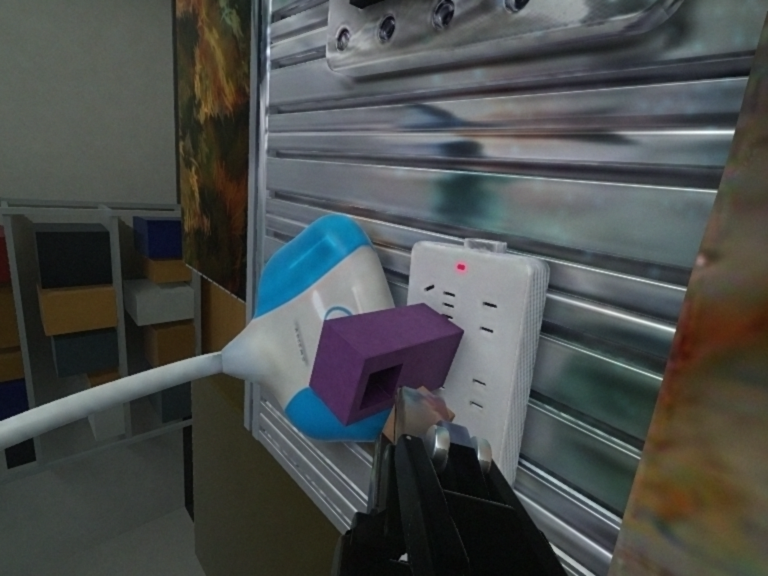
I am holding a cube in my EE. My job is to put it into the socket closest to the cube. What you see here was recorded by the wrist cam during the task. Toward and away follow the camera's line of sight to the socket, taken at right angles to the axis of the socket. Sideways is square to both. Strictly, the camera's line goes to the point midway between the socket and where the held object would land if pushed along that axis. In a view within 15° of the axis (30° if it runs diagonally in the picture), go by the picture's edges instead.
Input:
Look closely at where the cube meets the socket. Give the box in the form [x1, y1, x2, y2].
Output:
[310, 340, 430, 460]
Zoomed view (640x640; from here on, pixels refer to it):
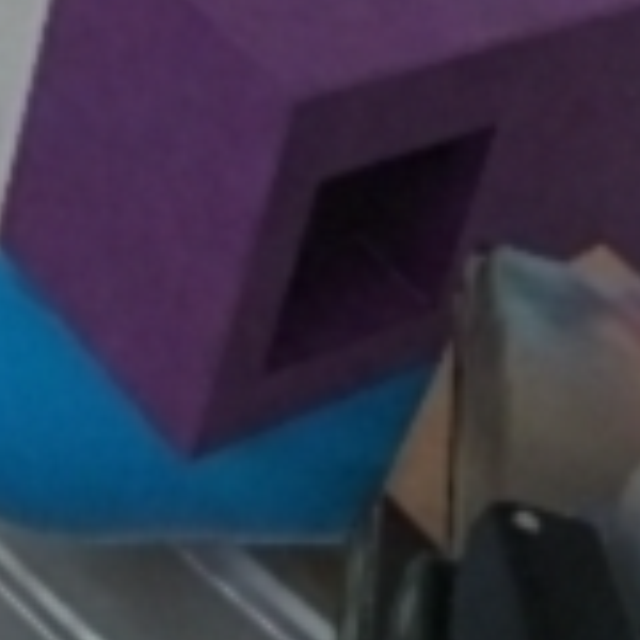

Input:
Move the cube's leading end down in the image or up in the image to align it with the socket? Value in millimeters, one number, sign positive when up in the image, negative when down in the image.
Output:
0.4

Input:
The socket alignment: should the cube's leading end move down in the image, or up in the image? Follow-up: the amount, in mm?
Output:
up, 0.4 mm

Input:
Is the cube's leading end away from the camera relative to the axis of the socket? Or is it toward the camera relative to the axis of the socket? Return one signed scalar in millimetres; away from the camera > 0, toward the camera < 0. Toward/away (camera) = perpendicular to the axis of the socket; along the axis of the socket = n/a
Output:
4.9

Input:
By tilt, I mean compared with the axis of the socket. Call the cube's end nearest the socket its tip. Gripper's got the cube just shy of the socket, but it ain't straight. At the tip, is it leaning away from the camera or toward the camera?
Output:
Toward

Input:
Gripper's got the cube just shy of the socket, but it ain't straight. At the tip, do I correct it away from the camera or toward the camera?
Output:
Away

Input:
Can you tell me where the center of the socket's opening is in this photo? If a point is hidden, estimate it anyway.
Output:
(381, 249)

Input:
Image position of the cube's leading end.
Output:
(493, 362)

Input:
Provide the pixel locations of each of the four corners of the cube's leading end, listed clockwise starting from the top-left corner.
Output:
(458, 319), (603, 240), (524, 401), (379, 489)

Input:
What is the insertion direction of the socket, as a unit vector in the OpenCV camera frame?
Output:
[-0.64, -0.46, 0.62]

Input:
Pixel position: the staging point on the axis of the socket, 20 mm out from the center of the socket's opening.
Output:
(540, 401)

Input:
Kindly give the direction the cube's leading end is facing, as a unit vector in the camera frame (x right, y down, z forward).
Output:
[-0.68, -0.53, 0.51]

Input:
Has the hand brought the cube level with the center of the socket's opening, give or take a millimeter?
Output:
no

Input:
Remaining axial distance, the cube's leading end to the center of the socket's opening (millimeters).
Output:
12.4 mm

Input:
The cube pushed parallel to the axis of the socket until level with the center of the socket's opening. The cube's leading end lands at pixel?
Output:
(398, 271)
